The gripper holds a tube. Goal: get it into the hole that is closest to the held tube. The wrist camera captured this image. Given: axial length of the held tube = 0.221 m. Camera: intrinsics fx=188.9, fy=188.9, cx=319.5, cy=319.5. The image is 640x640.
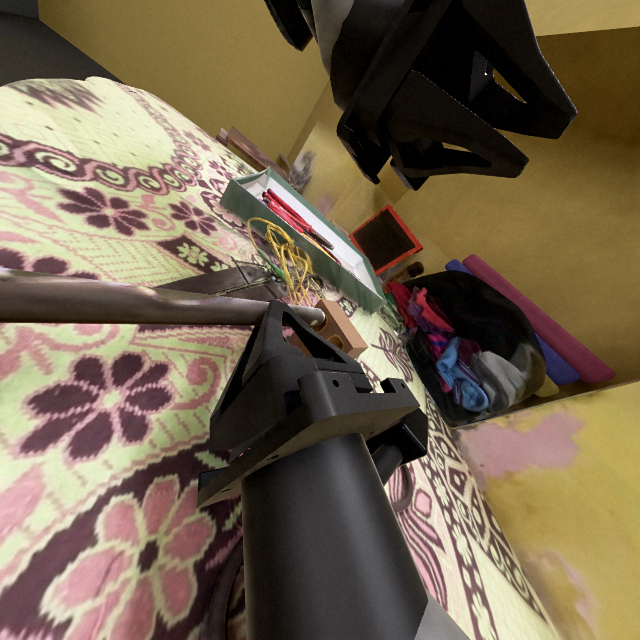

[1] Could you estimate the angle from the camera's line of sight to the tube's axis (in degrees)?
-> 39°
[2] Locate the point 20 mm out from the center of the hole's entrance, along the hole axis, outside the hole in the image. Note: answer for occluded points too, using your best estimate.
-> [304, 320]
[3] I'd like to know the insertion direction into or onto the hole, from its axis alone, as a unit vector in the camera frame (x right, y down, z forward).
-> [0.68, 0.09, 0.73]
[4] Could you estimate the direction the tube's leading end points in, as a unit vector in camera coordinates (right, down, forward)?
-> [0.61, 0.03, 0.79]
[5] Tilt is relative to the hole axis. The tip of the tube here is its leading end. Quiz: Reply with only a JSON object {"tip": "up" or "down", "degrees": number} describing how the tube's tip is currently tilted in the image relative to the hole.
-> {"tip": "up", "degrees": 3}
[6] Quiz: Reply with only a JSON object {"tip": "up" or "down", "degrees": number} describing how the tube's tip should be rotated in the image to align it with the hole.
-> {"tip": "down", "degrees": 3}
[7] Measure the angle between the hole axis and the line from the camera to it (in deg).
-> 43°
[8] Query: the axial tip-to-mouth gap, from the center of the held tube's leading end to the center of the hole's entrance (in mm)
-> 2 mm
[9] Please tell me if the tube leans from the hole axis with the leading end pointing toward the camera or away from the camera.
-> Away
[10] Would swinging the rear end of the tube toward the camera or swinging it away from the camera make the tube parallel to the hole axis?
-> Away
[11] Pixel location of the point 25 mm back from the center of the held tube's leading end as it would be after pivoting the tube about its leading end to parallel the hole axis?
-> [300, 315]
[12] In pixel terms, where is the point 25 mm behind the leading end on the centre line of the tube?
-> [301, 316]
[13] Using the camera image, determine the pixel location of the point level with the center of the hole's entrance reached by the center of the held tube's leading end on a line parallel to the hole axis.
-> [319, 318]
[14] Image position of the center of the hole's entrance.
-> [319, 322]
